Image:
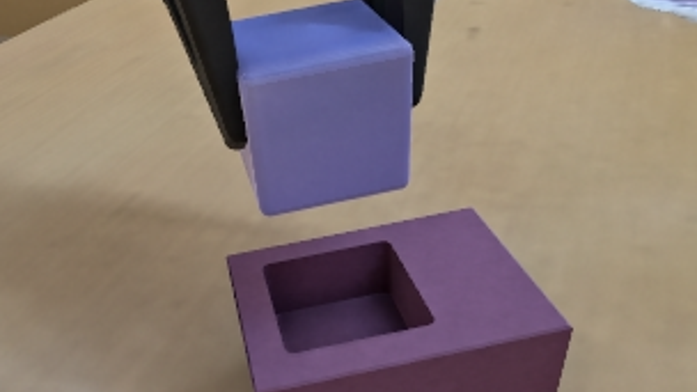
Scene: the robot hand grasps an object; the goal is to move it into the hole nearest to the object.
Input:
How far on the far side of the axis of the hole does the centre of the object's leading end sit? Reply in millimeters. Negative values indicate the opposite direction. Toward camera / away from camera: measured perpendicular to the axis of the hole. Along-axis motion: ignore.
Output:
+5.2
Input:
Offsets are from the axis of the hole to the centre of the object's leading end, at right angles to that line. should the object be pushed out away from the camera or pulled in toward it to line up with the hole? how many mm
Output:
pulled in toward the camera, 5.2 mm
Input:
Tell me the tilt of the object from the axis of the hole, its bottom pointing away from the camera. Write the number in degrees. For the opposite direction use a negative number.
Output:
+1
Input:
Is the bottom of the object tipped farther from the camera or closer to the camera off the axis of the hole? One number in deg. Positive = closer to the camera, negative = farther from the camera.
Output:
-1
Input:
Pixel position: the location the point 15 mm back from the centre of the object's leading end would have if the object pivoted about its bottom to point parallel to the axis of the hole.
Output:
(312, 94)
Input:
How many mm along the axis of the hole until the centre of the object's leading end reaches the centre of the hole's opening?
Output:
27.2 mm
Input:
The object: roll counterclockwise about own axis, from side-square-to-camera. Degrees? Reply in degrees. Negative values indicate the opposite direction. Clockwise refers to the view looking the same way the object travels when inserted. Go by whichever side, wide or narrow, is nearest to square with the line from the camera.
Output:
+12
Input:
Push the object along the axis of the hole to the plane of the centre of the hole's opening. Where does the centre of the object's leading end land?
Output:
(327, 279)
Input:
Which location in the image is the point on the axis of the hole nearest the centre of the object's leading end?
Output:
(334, 180)
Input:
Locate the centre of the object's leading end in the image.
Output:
(318, 169)
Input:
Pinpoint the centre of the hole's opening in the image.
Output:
(342, 292)
